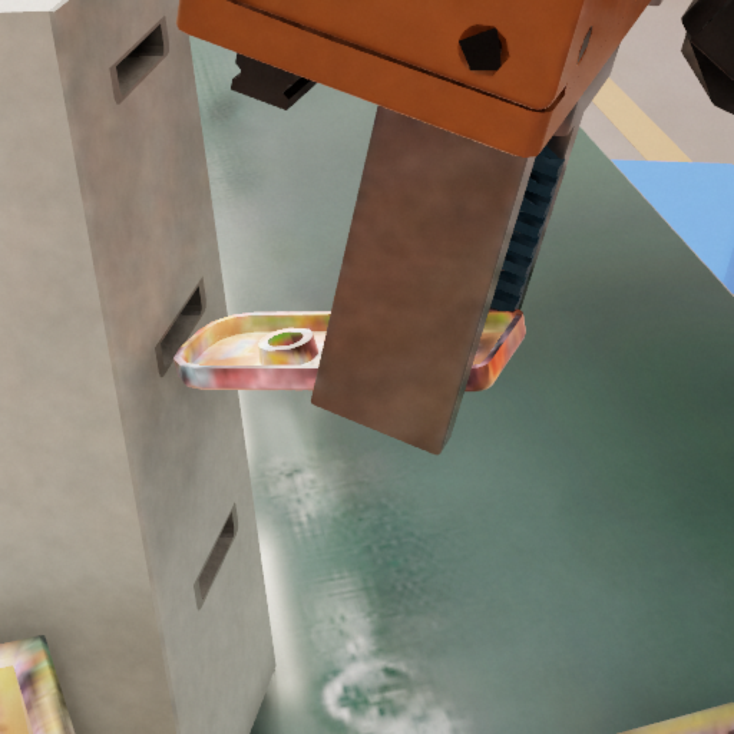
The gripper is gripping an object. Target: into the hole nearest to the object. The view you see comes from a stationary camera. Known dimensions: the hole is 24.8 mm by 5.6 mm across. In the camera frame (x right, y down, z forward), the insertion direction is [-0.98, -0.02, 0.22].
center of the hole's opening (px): (182, 326)
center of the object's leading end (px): (191, 351)
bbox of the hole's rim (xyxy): [160, 285, 202, 370]
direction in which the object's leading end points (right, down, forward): [-0.91, 0.00, 0.41]
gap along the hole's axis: 5.6 mm
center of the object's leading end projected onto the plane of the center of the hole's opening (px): (162, 350)
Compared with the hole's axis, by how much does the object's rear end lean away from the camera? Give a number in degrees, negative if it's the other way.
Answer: -12
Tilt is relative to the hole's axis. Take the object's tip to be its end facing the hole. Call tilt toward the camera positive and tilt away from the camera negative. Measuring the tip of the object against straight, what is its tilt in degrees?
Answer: -12°
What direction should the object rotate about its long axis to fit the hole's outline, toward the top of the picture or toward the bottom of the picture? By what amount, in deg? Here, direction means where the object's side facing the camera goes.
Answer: down, 2°
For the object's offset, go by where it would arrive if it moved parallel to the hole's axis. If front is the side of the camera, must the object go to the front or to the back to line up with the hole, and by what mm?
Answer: To the back, 10.9 mm.
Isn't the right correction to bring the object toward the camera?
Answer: No
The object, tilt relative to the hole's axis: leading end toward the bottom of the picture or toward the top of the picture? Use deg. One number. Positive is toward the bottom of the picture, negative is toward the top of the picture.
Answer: 1
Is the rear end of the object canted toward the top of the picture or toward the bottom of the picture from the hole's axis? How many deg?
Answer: up, 1°
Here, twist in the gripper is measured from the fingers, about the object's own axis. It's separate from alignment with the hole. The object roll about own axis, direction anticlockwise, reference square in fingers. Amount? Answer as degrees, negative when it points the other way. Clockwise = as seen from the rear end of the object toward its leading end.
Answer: -3
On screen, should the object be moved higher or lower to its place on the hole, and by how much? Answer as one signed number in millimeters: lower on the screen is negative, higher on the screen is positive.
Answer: +4.6 mm
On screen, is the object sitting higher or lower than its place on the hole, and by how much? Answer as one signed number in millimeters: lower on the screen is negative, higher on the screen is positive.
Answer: -4.6 mm
